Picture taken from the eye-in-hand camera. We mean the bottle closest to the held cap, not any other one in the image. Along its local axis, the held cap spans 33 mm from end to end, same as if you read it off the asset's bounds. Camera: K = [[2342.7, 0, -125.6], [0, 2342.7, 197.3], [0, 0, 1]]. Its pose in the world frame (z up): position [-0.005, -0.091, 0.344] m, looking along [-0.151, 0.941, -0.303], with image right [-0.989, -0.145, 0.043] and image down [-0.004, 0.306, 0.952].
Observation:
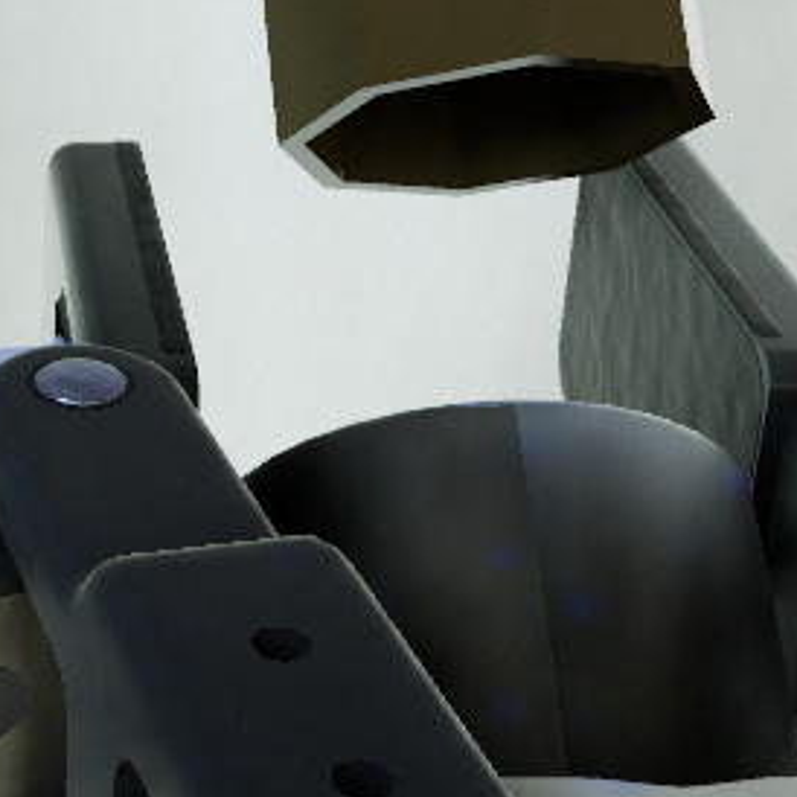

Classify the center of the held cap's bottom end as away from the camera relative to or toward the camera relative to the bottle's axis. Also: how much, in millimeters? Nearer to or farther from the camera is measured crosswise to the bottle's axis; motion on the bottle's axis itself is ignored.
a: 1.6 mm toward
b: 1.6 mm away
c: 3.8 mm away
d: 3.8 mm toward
c

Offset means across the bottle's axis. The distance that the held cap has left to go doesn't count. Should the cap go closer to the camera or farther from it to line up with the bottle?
Closer

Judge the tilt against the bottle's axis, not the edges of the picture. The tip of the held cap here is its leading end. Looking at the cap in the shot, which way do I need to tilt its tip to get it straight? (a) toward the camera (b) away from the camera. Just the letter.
a

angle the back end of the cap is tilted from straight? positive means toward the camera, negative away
+13°

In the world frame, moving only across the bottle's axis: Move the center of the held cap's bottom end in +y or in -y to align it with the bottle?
-y

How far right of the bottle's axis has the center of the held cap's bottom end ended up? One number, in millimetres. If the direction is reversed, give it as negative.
-4.1

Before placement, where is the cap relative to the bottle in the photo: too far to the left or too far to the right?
It's too far to the left.

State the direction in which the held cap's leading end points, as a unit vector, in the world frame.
[-0.08, 0.22, -0.97]

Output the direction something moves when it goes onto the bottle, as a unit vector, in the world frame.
[0.00, 0.00, -1.00]

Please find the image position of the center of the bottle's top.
(496, 132)

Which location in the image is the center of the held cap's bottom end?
(470, 502)

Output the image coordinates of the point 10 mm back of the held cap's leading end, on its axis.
(492, 666)

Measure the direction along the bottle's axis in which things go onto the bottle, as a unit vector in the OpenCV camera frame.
[-0.04, -0.95, 0.30]

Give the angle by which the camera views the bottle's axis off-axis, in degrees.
72°

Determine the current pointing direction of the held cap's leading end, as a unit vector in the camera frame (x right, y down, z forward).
[0.01, -0.86, 0.51]

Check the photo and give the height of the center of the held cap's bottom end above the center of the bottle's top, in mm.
21.2 mm

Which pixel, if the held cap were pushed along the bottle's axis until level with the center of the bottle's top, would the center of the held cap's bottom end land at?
(429, 160)
